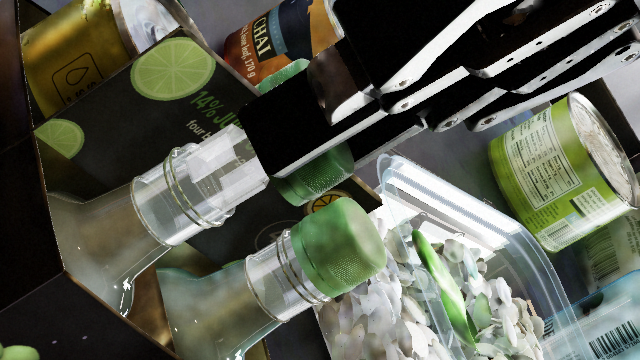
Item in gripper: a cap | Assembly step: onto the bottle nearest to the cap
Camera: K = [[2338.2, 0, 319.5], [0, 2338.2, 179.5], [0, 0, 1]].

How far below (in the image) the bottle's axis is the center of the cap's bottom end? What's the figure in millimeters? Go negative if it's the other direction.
+7
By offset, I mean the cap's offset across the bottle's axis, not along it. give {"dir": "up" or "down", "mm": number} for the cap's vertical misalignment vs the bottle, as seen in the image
{"dir": "down", "mm": 7}
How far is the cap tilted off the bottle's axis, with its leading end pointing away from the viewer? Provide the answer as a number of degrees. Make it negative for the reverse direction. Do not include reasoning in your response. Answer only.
-4
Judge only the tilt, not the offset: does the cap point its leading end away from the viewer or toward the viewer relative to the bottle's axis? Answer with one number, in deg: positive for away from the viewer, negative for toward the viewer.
-4
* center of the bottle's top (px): [248, 155]
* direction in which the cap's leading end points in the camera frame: [-0.83, 0.50, 0.27]
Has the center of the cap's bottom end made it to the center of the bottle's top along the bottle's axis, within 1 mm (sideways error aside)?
no
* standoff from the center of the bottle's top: 5 mm
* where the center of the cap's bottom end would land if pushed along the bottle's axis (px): [261, 177]
